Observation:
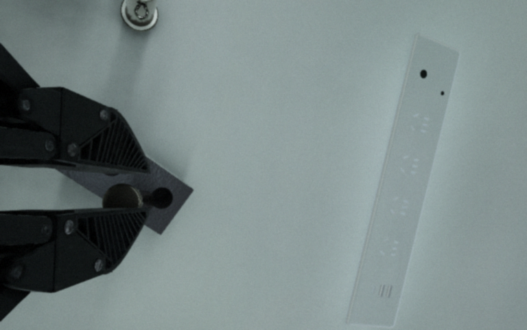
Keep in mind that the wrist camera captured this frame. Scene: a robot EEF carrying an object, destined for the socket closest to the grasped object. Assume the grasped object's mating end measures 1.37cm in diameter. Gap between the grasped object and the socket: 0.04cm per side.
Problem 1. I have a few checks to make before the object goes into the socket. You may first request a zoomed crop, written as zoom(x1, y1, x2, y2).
zoom(110, 150, 210, 250)
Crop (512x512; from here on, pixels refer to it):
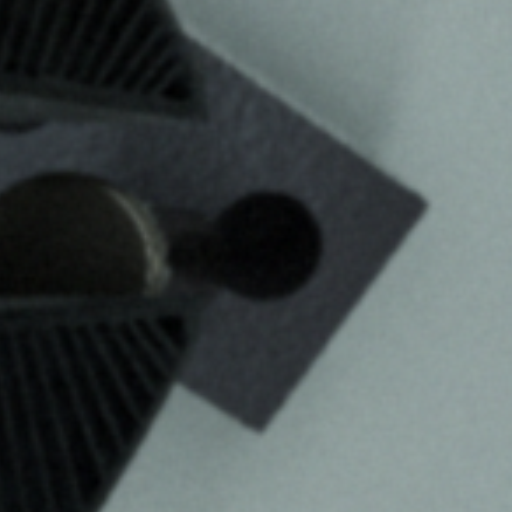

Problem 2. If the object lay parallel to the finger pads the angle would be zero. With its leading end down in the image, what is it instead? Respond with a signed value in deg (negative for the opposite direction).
0

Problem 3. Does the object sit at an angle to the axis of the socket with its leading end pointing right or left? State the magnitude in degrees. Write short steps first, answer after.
Leading end at (174, 262)
50 mm back along its center line: (90, 266)
If it were straight, that would be at (200, 354)
The difference has a component of 106.0 px left
At about 10.4 px/mm, that's 106.0 / 10.4 = 10.2 mm
Its back end leans asin(10.2 / 50) = 12° that way, so its leading end points right
Answer: Right, 12°

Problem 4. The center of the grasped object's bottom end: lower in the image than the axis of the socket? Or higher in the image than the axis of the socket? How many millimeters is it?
Lower, 0.4 mm

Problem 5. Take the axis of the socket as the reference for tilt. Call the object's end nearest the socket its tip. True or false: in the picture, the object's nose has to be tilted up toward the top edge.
True

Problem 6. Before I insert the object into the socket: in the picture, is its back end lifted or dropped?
Lifted
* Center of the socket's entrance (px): (265, 246)
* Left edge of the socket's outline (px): (207, 249)
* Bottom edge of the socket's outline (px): (267, 300)

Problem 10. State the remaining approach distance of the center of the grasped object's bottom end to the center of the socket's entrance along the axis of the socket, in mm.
Hard to tell from nearly end-on: roughly 0 to 26 mm. A look from the side would help.
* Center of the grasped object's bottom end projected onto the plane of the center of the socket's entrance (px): (172, 255)
